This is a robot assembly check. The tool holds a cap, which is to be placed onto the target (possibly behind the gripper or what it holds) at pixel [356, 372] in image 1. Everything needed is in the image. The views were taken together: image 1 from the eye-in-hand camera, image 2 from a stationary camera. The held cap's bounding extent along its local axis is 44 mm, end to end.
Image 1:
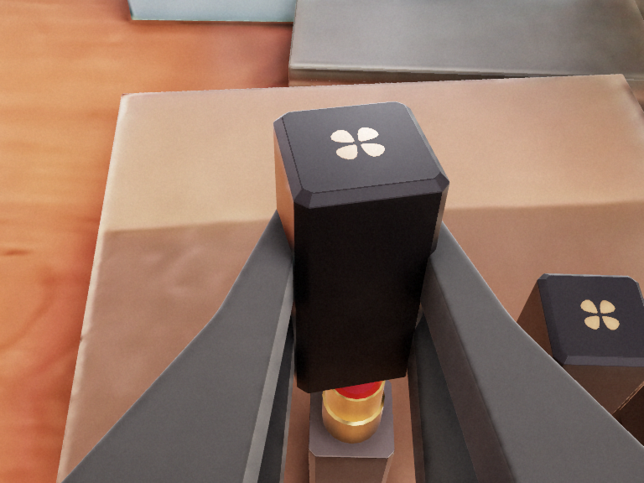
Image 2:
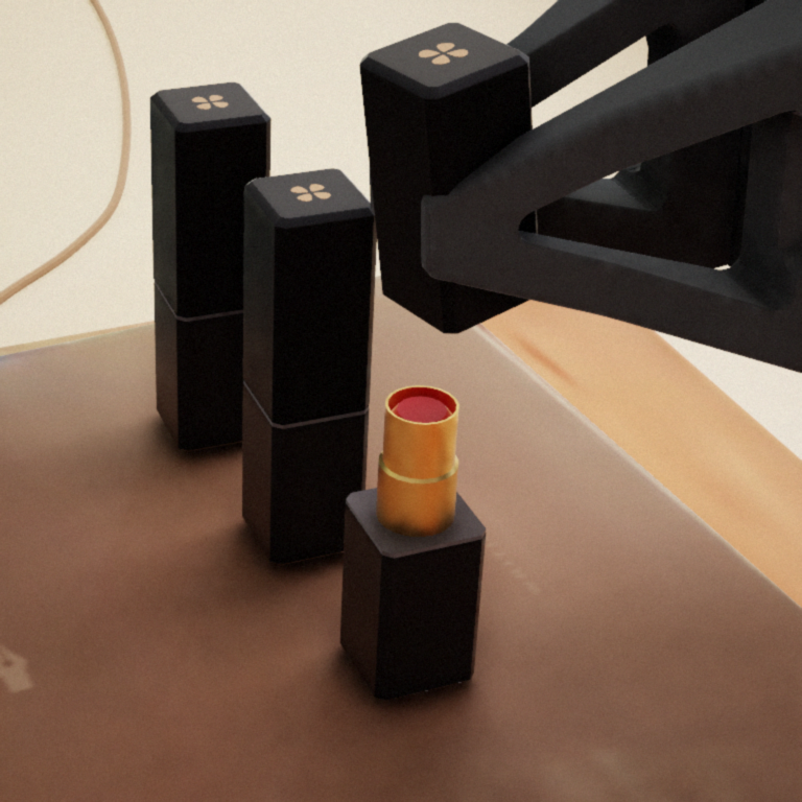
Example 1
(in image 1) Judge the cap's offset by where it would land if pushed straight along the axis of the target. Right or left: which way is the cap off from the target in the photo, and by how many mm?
Left, 3.1 mm
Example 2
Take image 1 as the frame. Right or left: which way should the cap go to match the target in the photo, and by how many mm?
Right, 3.1 mm
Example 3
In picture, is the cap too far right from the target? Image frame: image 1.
No
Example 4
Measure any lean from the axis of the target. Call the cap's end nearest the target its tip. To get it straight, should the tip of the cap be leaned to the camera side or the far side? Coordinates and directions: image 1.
Lean it 8° to the far side.
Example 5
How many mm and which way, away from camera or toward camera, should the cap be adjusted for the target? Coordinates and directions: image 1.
4.7 mm away from the camera.
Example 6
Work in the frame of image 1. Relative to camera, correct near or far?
Far
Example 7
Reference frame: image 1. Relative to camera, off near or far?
Near
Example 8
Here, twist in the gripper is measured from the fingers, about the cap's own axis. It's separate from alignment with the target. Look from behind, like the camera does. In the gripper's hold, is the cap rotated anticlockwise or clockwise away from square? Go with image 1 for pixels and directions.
It's rotated anticlockwise by 13 degrees.
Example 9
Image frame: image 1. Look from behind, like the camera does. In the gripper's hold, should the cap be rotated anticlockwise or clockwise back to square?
It should be rotated clockwise by 13 degrees.
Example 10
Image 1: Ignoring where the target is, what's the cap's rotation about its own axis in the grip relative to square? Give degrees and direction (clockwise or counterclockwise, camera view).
13° counterclockwise
